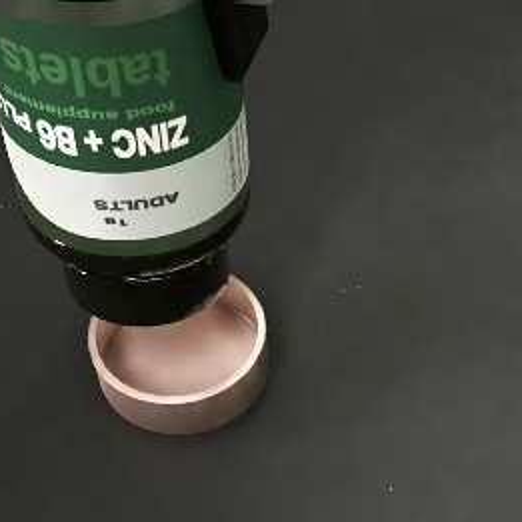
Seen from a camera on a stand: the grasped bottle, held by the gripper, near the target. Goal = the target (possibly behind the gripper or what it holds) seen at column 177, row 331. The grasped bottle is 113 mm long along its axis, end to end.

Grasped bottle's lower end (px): (148, 272)
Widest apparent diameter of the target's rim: 163 px
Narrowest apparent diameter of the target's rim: 129 px
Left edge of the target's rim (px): (95, 345)
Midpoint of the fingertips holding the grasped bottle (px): (125, 41)
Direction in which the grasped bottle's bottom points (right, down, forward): [-0.05, 0.63, 0.77]
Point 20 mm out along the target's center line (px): (169, 289)
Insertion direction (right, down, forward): [-0.06, 0.49, 0.87]
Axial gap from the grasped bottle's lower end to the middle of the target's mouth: 15 mm
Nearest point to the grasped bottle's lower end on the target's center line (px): (171, 300)
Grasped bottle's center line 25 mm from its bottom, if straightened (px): (137, 215)
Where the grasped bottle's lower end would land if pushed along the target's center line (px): (155, 303)

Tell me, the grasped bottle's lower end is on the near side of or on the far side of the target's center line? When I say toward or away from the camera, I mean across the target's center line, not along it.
Far side

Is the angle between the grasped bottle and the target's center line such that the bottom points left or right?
Left

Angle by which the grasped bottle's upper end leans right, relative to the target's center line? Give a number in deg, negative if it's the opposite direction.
2

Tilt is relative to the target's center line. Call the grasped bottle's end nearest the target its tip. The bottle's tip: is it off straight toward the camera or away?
Toward, by 10°.
